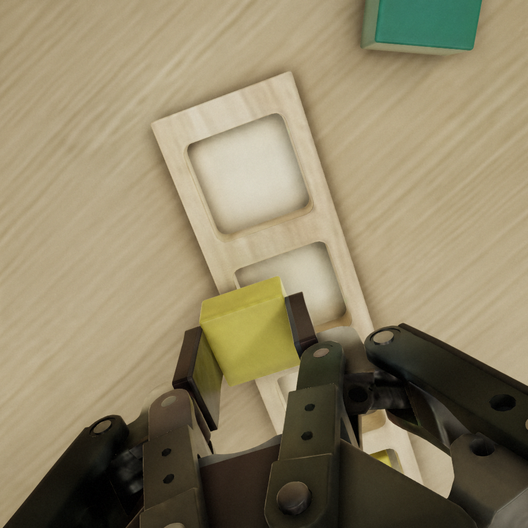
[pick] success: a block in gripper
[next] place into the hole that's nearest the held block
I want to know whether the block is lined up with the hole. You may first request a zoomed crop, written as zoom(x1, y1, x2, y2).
zoom(90, 190, 400, 500)
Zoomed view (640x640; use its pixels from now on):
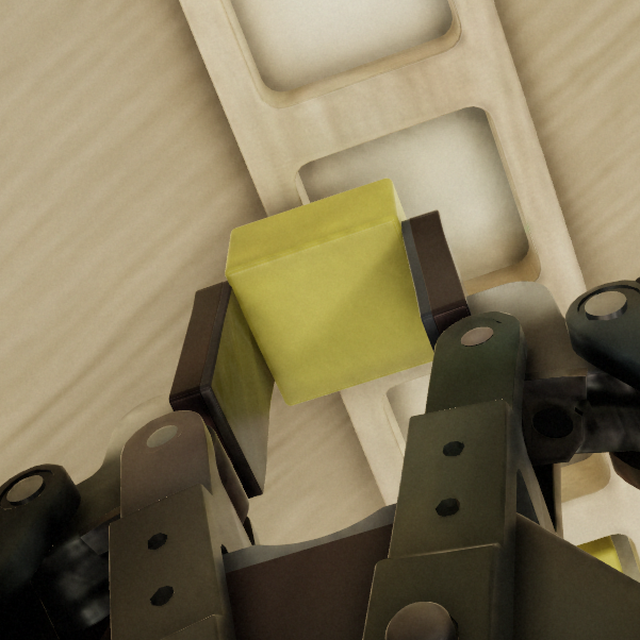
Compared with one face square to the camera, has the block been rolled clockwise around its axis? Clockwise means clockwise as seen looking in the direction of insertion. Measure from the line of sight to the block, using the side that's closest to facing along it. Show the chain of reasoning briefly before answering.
Across its leading end, its midline runs from (259, 294) to (416, 243)
Square to the camera, that would run from (254, 272) to (420, 266)
So it's rolled about 18° counterclockwise
So: no
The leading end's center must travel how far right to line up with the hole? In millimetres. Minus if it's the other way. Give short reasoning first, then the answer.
Leading end at (337, 269), hole at (419, 226)
Gap along the axis ≈ 4.9 mm
Pushed straight in, it lands at (337, 259)
Its miss has a component of 86.6 px left
Scale that way ≈ 5.15 px/mm
Offset = 86.6 / 5.15 = 16.8 mm
So: 16.8
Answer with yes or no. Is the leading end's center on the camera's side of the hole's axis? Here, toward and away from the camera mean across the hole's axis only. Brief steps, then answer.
Leading end at (337, 269), hole at (419, 226)
Gap along the axis ≈ 4.9 mm
Pushed straight in, it lands at (337, 259)
Its miss has a component of 21.2 px away from the camera
Scale that way ≈ 4.77 px/mm
Offset = 21.2 / 4.77 = 4.4 mm
So: no
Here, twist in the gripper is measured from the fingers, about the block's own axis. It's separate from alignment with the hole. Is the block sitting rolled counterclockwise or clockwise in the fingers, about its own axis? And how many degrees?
0°
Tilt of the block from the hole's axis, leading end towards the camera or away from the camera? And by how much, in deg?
6° towards
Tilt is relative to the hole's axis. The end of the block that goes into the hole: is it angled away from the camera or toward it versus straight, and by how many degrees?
Toward the camera, 6°
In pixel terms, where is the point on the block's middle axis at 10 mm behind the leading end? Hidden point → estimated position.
(338, 297)
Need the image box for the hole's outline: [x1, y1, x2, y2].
[288, 100, 545, 343]
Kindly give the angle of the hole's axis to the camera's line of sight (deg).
22
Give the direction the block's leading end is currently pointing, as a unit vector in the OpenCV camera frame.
[-0.04, -0.41, 0.91]
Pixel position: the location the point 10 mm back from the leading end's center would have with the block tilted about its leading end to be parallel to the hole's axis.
(338, 291)
